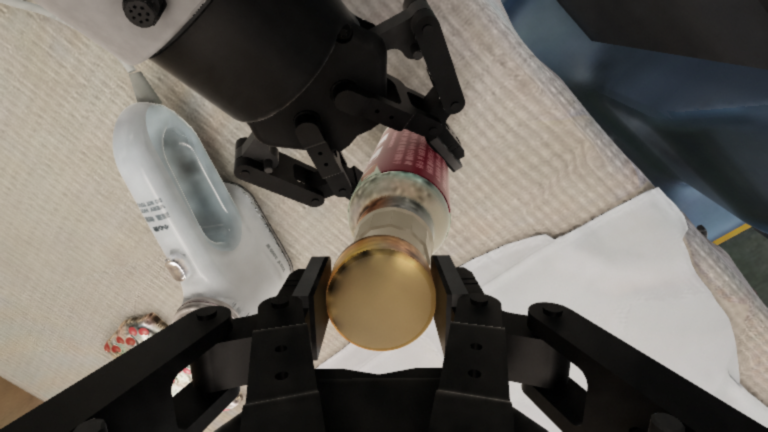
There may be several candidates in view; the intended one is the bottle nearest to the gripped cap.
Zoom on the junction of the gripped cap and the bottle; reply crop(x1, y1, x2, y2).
crop(300, 190, 460, 350)
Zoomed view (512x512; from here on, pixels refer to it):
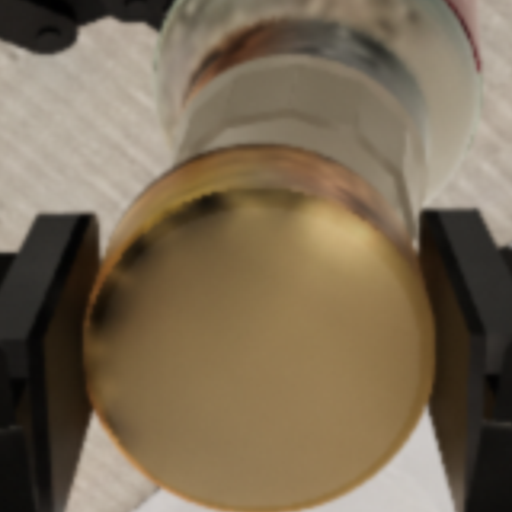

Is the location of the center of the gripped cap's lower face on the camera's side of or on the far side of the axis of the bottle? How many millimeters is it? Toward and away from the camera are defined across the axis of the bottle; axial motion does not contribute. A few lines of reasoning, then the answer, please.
Leading end at [260, 297], bottle at [286, 222]
Gap along the axis ≈ 14.6 mm
Pushed straight on, it lands at [273, 233]
Its miss has a component of 13.9 px away from the camera
Scale that way ≈ 6.16 px/mm
Offset = 13.9 / 6.16 = 2.3 mm
=> Far side, 2.3 mm

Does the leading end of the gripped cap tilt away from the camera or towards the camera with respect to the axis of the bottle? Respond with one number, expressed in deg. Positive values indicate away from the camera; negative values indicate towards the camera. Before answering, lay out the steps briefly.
If it were straight, the gripped cap would be seen about 37° from end-on
It's seen about 22° from end-on
Its rear end leans 37 - 22 = 15° towards the camera, so its leading end points away from the camera
=> 15

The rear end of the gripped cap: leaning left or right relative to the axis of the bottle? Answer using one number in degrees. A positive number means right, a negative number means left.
4

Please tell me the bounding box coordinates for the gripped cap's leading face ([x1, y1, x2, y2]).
[99, 141, 421, 444]

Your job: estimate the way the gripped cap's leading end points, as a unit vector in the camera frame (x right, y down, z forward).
[0.00, -0.22, 0.98]
